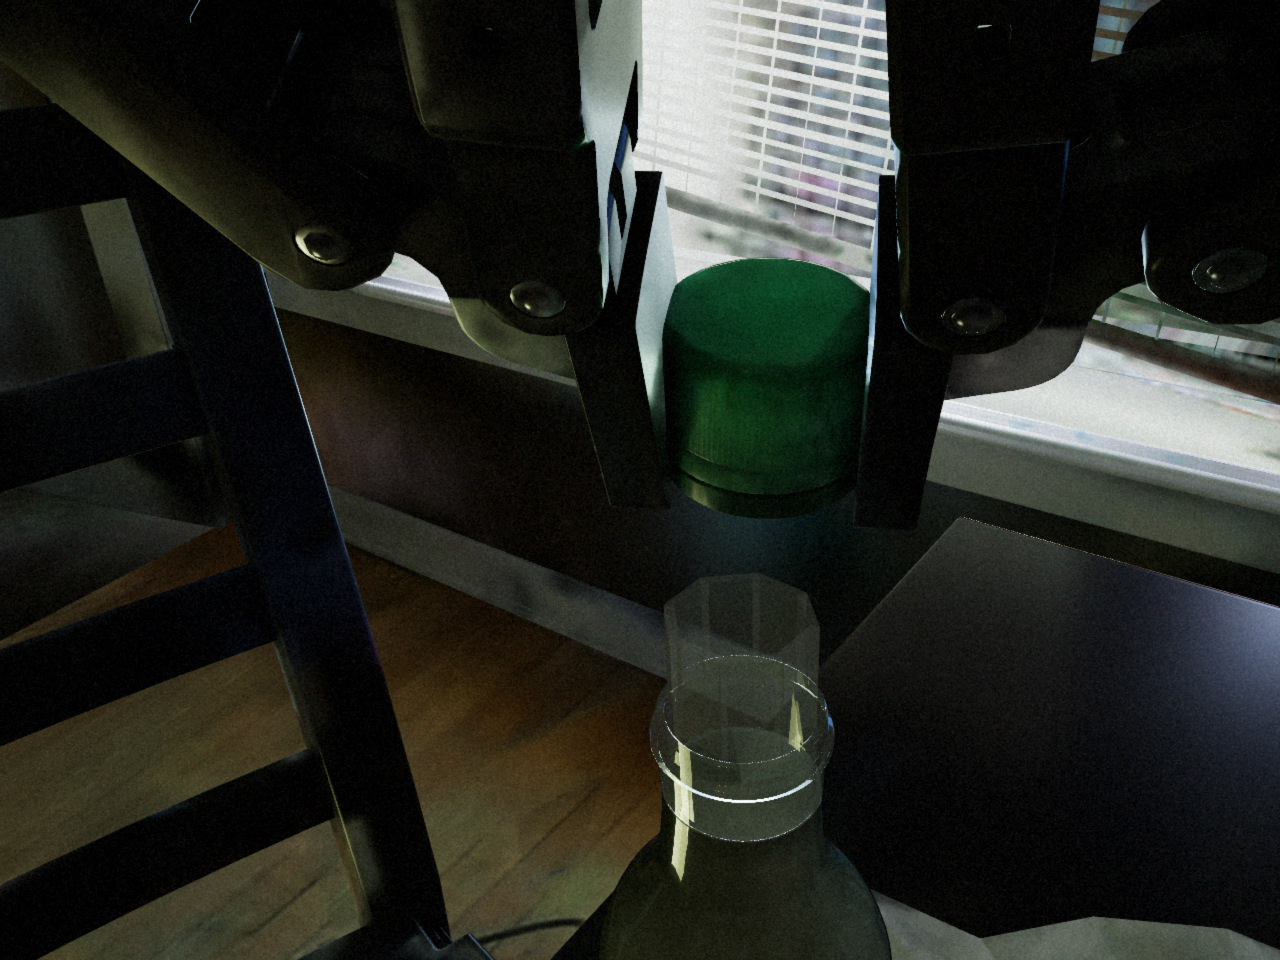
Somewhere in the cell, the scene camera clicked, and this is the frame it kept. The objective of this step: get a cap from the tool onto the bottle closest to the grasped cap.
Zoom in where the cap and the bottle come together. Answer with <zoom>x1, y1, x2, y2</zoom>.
<zoom>580, 170, 1110, 700</zoom>
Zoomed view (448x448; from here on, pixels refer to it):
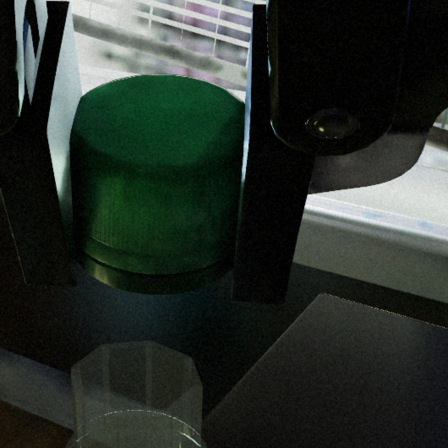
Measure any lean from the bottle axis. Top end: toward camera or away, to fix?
away
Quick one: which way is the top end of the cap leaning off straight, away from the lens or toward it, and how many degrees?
Toward the lens, 11°
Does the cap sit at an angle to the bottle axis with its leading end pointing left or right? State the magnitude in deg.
1° left
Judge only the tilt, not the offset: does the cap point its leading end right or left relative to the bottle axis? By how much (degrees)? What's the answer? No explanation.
1° left
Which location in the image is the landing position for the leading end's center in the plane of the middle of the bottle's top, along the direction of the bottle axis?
(155, 366)
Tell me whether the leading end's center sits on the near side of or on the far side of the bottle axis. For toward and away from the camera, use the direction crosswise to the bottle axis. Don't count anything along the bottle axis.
far side
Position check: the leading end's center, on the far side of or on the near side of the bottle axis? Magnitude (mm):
3.0 mm to the far side
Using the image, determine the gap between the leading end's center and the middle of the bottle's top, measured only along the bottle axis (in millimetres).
22.9
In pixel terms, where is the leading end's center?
(155, 238)
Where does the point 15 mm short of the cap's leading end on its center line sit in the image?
(158, 152)
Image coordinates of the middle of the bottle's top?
(135, 377)
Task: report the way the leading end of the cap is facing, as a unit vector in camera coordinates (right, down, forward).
[0.05, 0.76, 0.64]
